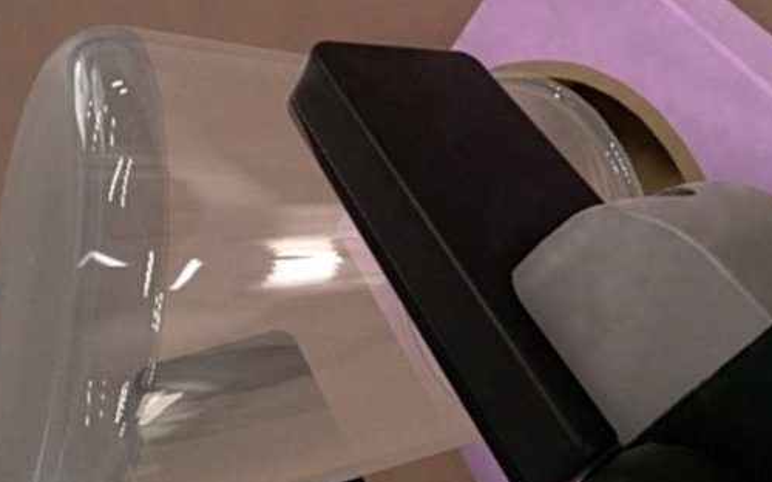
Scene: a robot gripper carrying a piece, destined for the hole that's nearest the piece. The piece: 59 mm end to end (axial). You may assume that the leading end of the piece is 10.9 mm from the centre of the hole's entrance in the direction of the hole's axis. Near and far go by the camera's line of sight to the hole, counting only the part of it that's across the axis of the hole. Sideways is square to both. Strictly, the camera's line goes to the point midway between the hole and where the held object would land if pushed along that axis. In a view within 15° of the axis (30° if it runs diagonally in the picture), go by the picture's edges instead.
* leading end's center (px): x=502, y=242
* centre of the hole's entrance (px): x=543, y=236
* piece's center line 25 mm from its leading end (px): x=353, y=249
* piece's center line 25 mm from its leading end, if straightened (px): x=365, y=275
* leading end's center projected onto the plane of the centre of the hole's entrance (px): x=547, y=231
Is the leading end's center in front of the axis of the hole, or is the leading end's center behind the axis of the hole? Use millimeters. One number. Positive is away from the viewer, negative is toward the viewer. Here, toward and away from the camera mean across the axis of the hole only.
-0.9
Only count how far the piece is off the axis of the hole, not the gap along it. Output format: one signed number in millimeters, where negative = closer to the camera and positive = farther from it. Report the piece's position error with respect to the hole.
-0.9
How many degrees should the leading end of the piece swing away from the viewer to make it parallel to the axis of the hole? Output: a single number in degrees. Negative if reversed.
4
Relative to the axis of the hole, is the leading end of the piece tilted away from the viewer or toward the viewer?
toward
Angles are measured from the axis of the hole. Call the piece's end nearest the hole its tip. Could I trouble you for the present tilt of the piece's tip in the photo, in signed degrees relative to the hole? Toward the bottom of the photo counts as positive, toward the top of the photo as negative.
+7°
